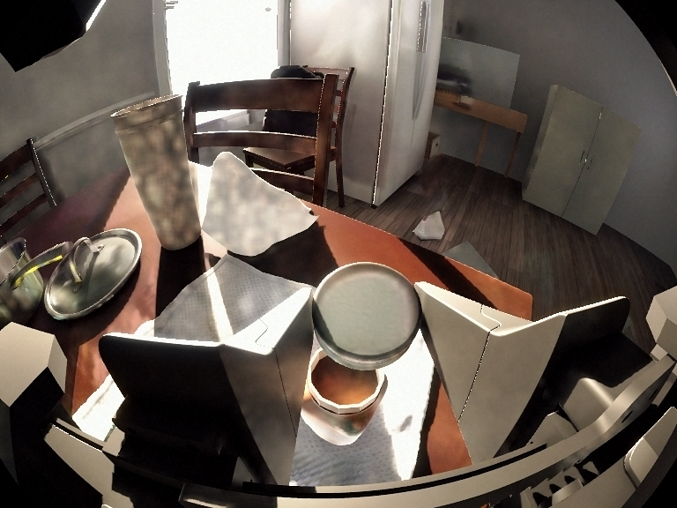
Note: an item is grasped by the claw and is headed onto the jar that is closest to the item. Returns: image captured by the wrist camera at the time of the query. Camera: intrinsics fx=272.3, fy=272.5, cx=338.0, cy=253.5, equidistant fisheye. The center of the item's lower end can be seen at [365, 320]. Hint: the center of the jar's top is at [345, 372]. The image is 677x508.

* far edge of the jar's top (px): [352, 340]
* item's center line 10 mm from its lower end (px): [367, 309]
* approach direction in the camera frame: [-0.04, 0.76, 0.65]
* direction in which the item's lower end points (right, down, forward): [0.01, 0.63, 0.78]
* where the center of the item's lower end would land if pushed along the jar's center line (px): [358, 352]
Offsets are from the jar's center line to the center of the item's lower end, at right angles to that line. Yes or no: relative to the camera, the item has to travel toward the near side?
Yes
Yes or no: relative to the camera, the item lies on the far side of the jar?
Yes
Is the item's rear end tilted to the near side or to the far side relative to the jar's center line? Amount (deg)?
near side, 11°
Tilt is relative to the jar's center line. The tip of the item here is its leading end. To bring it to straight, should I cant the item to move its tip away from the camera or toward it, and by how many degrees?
Tip toward the camera, 11°
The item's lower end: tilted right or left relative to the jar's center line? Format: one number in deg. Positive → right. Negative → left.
1
